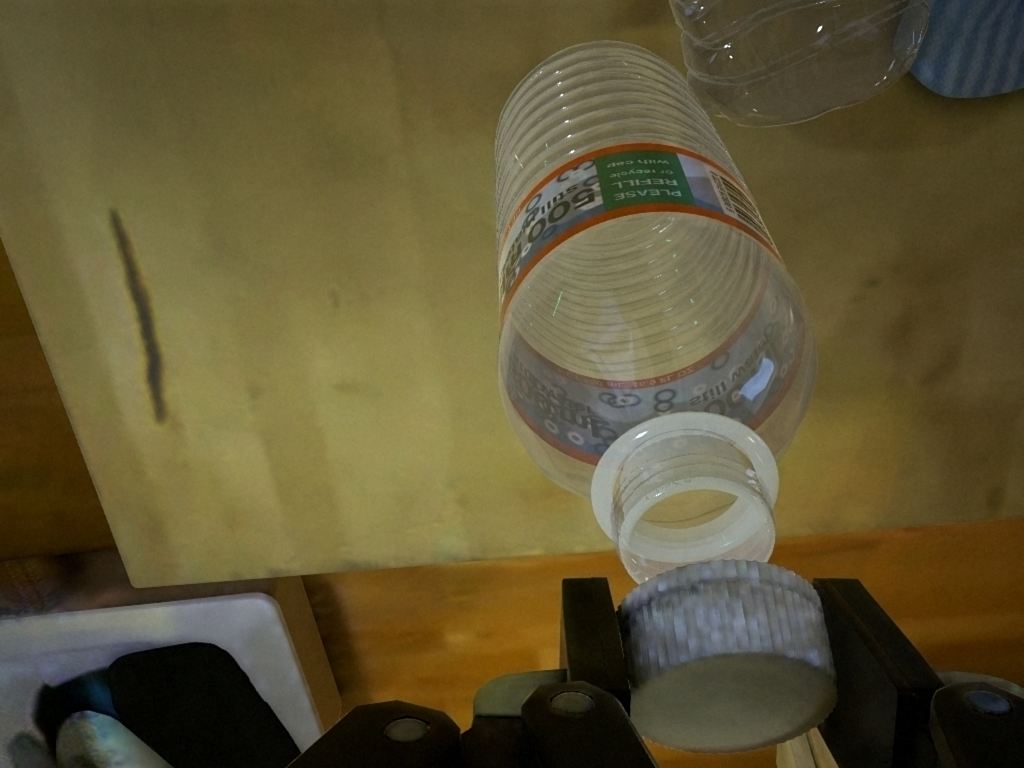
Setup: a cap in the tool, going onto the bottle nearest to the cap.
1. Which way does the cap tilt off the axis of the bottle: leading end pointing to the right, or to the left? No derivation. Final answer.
Right
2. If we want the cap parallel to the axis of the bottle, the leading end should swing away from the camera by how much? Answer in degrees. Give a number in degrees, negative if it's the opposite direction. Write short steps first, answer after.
If it were straight, the cap would be seen about 45° from end-on
It's seen about 59° from end-on
Its back end leans 59 - 45 = 14° further from the camera, so its leading end points nearer to the camera
Final answer: 14
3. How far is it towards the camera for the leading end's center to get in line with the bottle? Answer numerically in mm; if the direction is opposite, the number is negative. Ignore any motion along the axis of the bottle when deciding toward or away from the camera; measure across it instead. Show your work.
Leading end at (715, 616), bottle at (697, 544)
Gap along the axis ≈ 16.7 mm
Pushed straight on, it lands at (698, 542)
Its miss has a component of 1.6 px nearer to the camera
Scale that way ≈ 4.73 px/mm
Offset = 1.6 / 4.73 = 0.3 mm
Final answer: -0.3
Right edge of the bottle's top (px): (775, 528)
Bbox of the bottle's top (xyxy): [619, 482, 776, 601]
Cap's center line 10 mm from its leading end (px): (725, 677)
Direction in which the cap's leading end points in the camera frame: [-0.01, -0.72, 0.70]
